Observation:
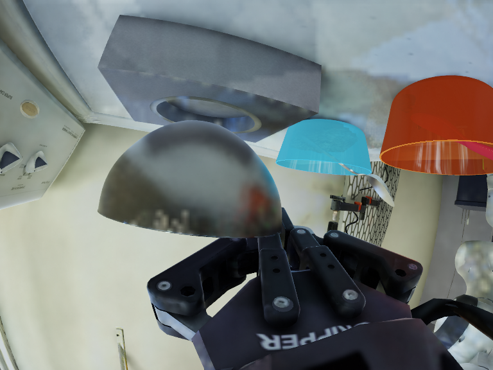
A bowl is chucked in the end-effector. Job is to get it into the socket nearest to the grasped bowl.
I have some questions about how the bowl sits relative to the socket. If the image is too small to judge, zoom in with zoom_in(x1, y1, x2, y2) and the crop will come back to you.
zoom_in(50, 0, 340, 290)
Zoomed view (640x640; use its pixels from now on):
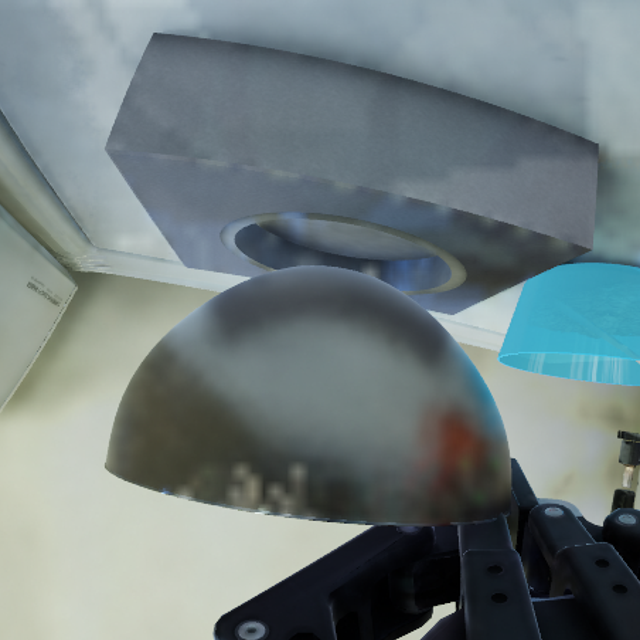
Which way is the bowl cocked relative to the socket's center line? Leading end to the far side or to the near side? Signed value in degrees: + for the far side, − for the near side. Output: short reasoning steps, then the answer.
If it were straight, the bowl would be seen about 77° from end-on
It's seen about 74° from end-on
Its tail end leans 77 - 74 = 3° to the near side, so its leading end points to the far side
Answer: 3
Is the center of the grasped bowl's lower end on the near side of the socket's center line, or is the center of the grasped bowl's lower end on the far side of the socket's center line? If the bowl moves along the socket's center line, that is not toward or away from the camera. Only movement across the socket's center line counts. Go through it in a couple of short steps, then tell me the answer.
Leading end at [336, 283], socket at [342, 260]
Gap along the axis ≈ 14.6 mm
Pushed straight in, it lands at [344, 240]
Its miss has a component of 20.7 px to the near side
Scale that way ≈ 0.85 px/mm
Offset = 20.7 / 0.85 = 24.4 mm
Answer: near side
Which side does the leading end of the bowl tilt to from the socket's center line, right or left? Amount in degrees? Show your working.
Leading end at [336, 283]
50 mm back along its center line: [312, 443]
If it were straight, that would be at [310, 442]
The difference has a component of 1.9 px right
At about 3.26 px/mm, that's 1.9 / 3.26 = 0.6 mm
Its tail end leans asin(0.6 / 50) = 1° that way, so its leading end points left
Answer: left, 1°
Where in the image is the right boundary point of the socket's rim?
[448, 281]
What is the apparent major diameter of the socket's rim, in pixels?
219 px
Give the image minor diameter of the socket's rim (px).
62 px
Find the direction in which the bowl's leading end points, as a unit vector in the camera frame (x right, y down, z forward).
[0.13, -0.99, 0.07]
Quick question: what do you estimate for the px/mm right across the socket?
2.7
